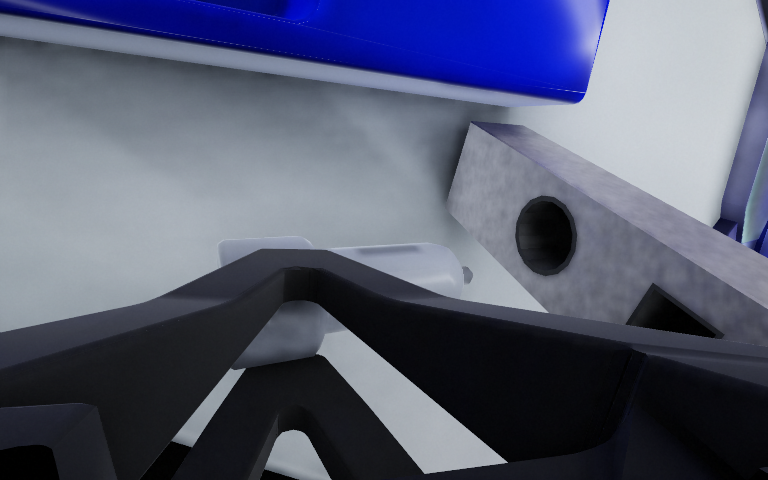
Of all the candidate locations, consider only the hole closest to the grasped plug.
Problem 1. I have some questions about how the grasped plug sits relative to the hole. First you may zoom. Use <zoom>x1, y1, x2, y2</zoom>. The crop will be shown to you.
<zoom>360, 180, 600, 420</zoom>
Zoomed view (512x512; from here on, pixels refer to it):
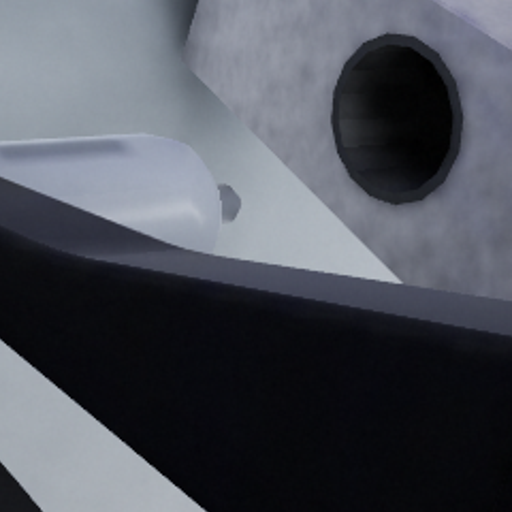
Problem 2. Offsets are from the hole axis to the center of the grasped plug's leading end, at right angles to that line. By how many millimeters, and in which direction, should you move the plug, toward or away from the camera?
4.3 mm toward the camera
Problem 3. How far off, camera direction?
4.3 mm too far from the camera.
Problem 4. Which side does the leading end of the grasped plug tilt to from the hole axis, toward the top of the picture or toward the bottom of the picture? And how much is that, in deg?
0°
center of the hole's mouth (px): (391, 119)
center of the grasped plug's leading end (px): (236, 202)
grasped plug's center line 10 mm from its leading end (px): (166, 210)
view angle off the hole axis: 45°
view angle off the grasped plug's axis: 54°
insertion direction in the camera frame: [0.91, -0.05, 0.42]
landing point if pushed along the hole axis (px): (373, 188)
